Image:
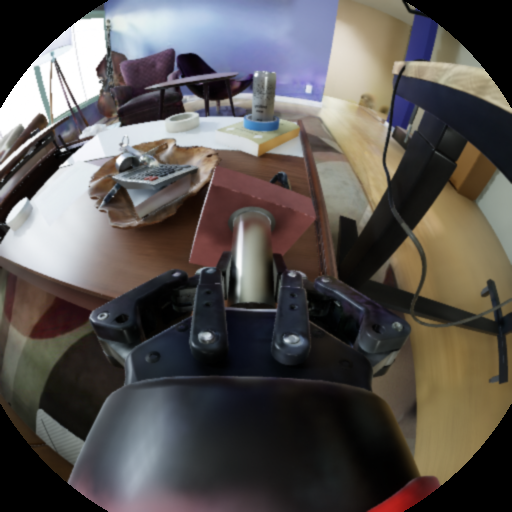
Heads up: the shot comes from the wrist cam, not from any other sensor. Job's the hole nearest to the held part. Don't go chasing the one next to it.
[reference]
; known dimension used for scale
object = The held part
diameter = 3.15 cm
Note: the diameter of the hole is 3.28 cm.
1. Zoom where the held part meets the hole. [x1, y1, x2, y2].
[160, 170, 330, 340]
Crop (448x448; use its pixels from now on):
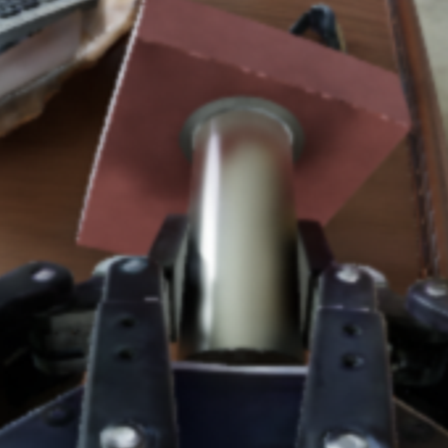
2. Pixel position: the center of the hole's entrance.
[242, 143]
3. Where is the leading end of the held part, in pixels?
[242, 146]
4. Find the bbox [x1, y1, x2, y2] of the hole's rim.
[192, 106, 291, 175]
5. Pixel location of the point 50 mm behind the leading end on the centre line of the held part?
[241, 278]
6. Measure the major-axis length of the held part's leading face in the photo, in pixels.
97 px
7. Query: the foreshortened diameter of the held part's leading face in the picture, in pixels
69 px
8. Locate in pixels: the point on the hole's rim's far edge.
[242, 175]
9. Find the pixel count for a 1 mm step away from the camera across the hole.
2.1
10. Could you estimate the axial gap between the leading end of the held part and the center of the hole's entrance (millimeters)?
1.8 mm
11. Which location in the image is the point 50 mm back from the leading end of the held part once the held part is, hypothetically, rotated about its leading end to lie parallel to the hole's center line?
[243, 282]
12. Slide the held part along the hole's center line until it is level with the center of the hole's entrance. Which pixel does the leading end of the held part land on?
[242, 142]
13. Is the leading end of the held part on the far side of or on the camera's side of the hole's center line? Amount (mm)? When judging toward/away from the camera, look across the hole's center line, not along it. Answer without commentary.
camera's side, 0.2 mm
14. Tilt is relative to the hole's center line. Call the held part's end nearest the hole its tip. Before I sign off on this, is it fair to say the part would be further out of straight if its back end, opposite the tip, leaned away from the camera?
No
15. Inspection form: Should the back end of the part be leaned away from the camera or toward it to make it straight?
The back end should be leaned 2° away from the camera.
